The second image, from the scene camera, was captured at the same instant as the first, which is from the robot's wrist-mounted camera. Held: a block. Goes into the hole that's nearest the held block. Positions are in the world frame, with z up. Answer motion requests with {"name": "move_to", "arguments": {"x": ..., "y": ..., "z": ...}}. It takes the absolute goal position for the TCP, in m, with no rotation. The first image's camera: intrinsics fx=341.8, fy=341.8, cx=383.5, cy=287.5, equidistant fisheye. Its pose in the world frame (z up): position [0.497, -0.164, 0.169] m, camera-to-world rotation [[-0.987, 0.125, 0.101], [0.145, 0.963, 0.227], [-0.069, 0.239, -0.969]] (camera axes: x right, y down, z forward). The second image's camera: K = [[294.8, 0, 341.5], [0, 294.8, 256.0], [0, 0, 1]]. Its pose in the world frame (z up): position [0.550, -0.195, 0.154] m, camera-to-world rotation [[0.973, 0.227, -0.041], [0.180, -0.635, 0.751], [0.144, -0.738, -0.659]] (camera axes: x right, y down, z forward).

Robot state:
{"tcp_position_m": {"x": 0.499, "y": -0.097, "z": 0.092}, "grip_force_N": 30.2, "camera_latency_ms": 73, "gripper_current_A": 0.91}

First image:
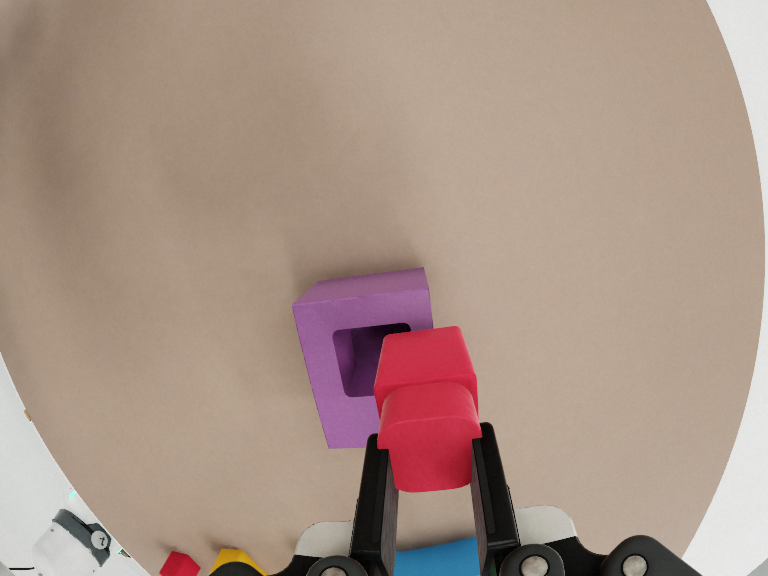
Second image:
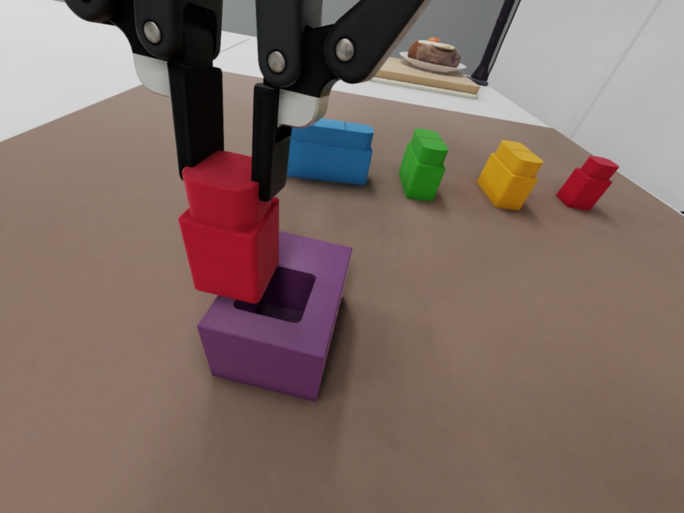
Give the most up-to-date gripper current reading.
0.91 A

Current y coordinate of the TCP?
-0.097

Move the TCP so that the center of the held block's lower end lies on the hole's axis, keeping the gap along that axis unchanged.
{"name": "move_to", "arguments": {"x": 0.519, "y": -0.100, "z": 0.092}}
